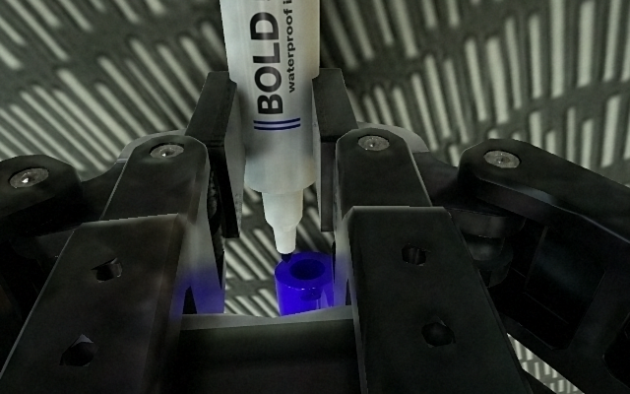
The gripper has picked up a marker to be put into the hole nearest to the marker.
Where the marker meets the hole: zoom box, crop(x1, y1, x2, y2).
crop(220, 170, 360, 310)
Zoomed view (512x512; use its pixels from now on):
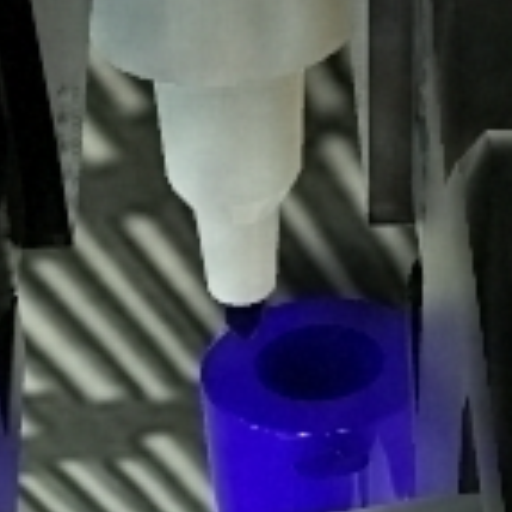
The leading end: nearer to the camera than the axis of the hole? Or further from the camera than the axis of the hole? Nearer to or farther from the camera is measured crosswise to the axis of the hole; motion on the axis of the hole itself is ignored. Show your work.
Leading end at [245, 339], hole at [319, 363]
Gap along the axis ≈ 5.0 mm
Pushed straight in, it lands at [247, 372]
Its miss has a component of 6.2 px nearer to the camera
Scale that way ≈ 8.51 px/mm
Offset = 6.2 / 8.51 = 0.7 mm
So: Nearer
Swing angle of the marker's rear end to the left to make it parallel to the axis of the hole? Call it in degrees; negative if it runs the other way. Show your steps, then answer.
Leading end at [245, 339]
30 mm back along its center line: [229, 101]
If it were straight, that would be at [231, 100]
The difference has a component of 2.6 px to the left
At about 12.55 px/mm, that's 2.6 / 12.55 = 0.2 mm
Its rear end leans asin(0.2 / 30) = 0° that way
So: 0
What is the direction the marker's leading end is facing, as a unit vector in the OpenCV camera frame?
[0.00, 0.73, 0.68]
